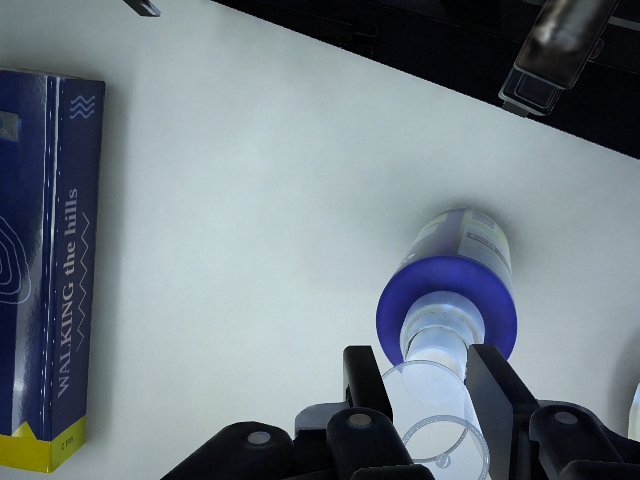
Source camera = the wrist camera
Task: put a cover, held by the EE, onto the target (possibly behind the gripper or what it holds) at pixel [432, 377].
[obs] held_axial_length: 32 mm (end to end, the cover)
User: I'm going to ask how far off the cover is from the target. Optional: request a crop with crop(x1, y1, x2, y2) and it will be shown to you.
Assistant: crop(300, 230, 550, 480)
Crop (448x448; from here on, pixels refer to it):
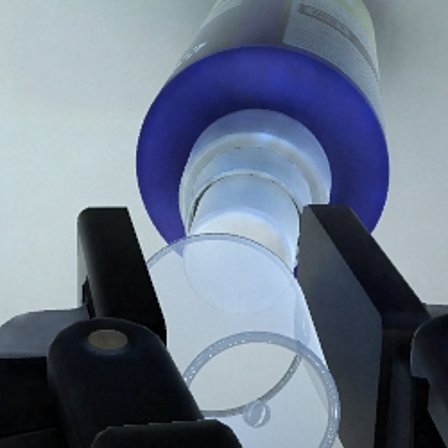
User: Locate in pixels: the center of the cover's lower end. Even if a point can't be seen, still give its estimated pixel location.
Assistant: (213, 324)
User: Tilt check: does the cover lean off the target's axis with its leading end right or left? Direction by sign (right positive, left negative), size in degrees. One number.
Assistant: -13
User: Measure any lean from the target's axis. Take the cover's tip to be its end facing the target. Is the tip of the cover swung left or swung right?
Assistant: It's swung left.
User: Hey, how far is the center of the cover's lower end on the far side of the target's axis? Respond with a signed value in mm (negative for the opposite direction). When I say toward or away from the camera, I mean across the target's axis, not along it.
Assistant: -2
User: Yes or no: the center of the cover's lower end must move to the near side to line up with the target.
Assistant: no
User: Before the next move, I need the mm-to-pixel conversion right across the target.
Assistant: 6.4
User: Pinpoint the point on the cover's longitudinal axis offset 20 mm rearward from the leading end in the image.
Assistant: (239, 377)
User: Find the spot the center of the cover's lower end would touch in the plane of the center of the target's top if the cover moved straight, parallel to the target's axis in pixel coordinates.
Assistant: (232, 251)
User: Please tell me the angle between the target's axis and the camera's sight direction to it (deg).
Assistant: 22
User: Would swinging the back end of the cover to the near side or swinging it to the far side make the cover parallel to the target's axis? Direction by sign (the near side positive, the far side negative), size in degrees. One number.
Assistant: -9
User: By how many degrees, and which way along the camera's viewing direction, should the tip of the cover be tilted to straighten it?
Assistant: 9° toward the camera
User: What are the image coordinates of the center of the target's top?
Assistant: (237, 265)
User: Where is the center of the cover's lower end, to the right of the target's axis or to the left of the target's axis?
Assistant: left
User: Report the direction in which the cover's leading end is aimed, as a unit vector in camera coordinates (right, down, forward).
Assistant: [-0.01, -0.07, 1.00]
